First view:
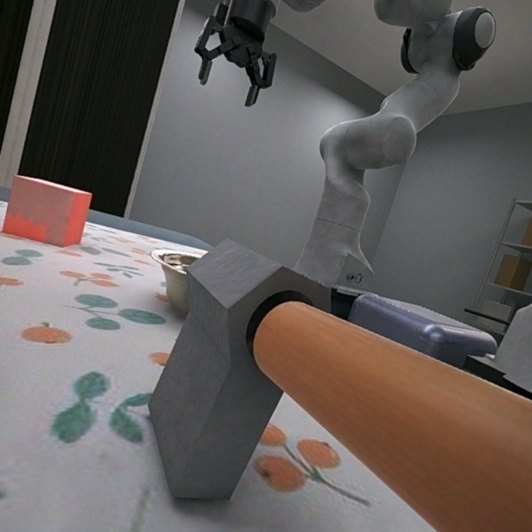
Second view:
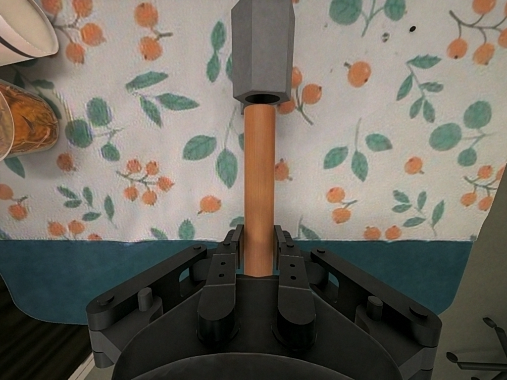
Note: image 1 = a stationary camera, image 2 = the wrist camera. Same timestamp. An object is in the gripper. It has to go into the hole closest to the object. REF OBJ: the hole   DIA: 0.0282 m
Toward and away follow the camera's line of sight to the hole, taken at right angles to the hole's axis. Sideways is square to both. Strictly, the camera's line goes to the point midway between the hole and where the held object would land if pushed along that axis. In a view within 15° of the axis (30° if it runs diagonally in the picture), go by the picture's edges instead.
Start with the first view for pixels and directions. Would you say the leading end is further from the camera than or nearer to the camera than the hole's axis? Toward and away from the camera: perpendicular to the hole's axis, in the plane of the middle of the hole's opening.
nearer
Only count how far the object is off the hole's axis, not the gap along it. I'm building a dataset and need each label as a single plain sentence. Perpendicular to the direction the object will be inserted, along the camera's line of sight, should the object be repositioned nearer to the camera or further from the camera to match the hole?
It should be repositioned further from the camera.
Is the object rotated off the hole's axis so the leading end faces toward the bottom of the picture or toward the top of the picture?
down
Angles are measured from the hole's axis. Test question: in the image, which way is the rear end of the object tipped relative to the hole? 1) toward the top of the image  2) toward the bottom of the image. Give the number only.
1
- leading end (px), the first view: (287, 339)
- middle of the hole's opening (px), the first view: (283, 329)
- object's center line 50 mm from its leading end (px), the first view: (411, 420)
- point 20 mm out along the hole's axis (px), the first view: (315, 355)
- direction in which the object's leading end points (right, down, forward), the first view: [-0.46, -0.15, 0.88]
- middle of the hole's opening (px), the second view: (262, 99)
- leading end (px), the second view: (260, 108)
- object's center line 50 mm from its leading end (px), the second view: (259, 172)
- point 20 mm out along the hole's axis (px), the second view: (261, 126)
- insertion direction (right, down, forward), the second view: [0.01, -0.97, -0.24]
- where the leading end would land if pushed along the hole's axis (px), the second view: (260, 99)
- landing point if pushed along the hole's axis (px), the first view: (277, 331)
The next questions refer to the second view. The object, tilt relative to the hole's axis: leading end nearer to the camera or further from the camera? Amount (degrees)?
further, 5 deg
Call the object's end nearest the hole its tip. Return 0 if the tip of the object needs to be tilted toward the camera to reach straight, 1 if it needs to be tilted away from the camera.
0
